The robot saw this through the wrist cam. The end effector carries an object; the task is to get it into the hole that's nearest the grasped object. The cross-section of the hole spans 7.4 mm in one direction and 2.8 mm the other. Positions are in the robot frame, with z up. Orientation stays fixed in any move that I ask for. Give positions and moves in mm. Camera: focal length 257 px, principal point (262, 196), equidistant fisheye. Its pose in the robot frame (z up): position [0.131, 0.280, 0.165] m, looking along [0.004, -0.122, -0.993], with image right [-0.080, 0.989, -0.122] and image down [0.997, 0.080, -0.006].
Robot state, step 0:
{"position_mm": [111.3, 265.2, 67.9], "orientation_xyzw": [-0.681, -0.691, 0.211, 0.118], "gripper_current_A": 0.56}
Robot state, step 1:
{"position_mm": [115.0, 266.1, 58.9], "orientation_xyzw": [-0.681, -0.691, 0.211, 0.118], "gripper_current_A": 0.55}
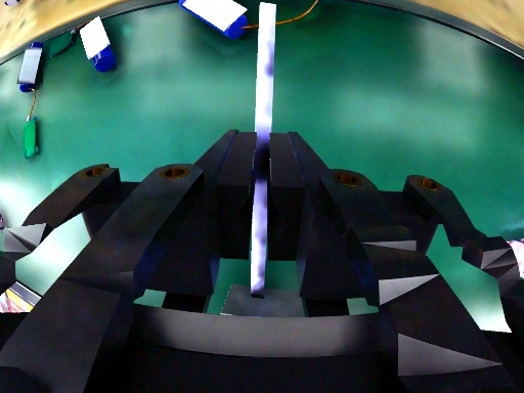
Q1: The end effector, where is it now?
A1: [115.0, 266.1, 58.9]

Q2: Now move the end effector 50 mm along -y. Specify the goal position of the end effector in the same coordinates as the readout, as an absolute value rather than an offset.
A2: [115.0, 216.1, 58.9]
